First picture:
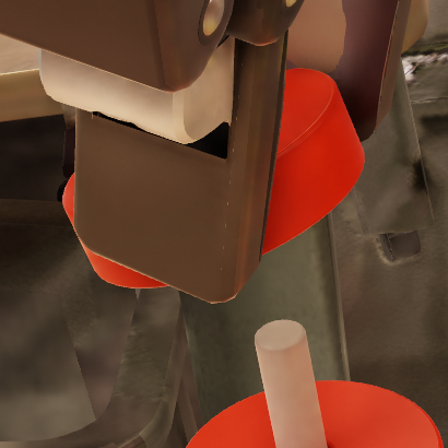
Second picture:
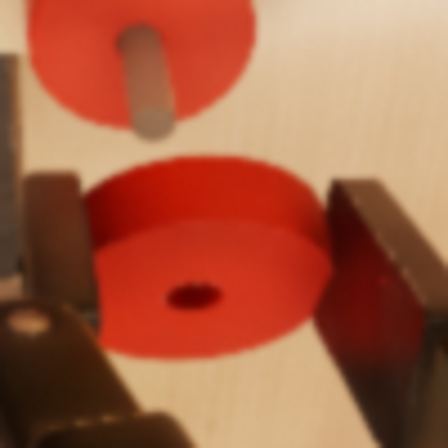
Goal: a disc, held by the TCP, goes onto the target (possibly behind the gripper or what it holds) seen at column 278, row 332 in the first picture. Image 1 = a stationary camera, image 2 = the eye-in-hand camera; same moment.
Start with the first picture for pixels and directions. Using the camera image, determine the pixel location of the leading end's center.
[227, 209]
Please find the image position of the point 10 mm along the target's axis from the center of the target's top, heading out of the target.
[266, 269]
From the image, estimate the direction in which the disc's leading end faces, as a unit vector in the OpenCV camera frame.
[0.42, 0.84, 0.35]
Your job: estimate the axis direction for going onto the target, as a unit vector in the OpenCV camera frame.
[0.23, 0.84, 0.49]
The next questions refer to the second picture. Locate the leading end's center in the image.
[190, 233]
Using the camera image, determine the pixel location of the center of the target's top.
[154, 125]
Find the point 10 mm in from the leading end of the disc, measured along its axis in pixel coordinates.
[197, 297]
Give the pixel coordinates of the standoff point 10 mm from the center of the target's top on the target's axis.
[162, 170]
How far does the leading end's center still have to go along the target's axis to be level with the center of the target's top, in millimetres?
21 mm
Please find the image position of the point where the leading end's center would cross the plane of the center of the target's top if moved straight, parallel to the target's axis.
[172, 137]
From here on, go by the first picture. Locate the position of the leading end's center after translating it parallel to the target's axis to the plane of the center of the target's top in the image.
[254, 343]
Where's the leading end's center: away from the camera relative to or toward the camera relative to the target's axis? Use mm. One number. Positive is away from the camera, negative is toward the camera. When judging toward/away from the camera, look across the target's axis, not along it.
-1
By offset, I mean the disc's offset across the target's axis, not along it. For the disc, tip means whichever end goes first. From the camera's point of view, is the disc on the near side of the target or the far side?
The near side.
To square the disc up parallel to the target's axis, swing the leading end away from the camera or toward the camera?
away
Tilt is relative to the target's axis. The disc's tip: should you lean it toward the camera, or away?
away
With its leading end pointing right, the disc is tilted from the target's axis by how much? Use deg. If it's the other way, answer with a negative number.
12
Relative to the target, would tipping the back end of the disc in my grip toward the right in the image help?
Yes
